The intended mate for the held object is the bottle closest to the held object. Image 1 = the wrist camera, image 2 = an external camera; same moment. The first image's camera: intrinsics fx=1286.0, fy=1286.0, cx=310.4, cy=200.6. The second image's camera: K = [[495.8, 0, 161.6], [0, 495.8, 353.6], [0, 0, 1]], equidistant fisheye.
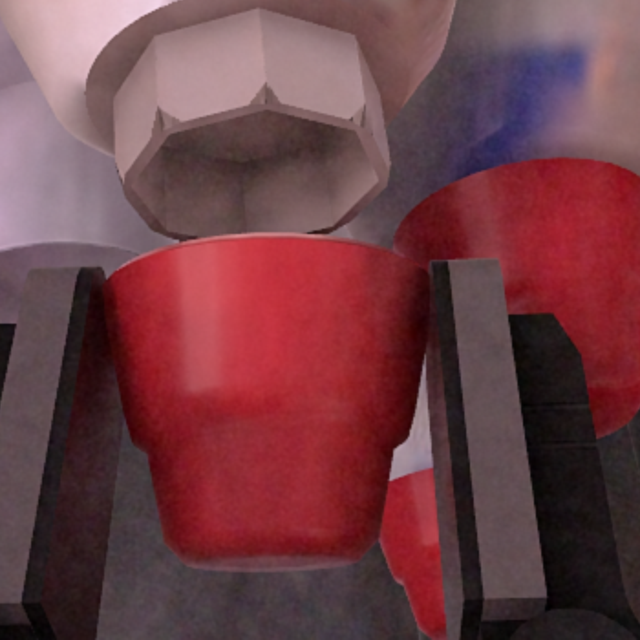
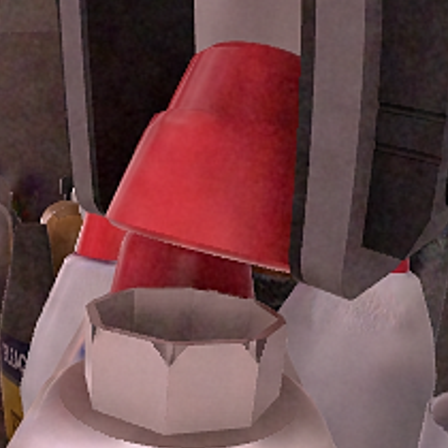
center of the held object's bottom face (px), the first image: (268, 287)
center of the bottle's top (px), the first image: (257, 183)
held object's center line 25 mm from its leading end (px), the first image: (271, 529)
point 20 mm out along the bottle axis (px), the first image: (273, 358)
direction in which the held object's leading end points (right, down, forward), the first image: [-0.02, -0.93, 0.37]
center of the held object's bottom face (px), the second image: (223, 247)
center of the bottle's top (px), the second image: (184, 310)
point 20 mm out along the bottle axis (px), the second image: (191, 163)
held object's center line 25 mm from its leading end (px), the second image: (262, 83)
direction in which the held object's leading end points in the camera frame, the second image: [-0.22, 0.93, 0.30]
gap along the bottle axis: 8.2 mm
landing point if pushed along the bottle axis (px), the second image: (219, 301)
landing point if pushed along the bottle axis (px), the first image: (262, 220)

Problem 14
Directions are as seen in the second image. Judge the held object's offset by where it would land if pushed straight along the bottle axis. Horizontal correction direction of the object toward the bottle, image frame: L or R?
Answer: L

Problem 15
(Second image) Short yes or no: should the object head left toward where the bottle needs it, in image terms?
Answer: Yes

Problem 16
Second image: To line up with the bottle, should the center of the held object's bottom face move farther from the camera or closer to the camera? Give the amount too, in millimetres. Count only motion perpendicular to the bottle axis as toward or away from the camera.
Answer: closer, 5.8 mm

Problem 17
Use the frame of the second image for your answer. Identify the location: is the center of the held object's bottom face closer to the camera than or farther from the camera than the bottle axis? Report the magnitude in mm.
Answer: farther, 5.8 mm

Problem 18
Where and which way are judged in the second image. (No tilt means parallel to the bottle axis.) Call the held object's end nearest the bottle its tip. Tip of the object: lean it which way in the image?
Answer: Right

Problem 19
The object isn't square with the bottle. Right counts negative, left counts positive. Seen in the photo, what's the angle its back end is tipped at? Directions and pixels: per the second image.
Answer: -10°

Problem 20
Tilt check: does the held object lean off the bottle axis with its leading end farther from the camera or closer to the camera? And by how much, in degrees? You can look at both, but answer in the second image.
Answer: closer, 5°

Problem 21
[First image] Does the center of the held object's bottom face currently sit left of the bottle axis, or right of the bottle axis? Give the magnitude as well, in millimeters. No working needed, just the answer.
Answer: right, 0.2 mm

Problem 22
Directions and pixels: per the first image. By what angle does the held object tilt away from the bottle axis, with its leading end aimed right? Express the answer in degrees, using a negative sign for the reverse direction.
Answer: +4

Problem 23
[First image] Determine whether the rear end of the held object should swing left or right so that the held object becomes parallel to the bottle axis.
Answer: right
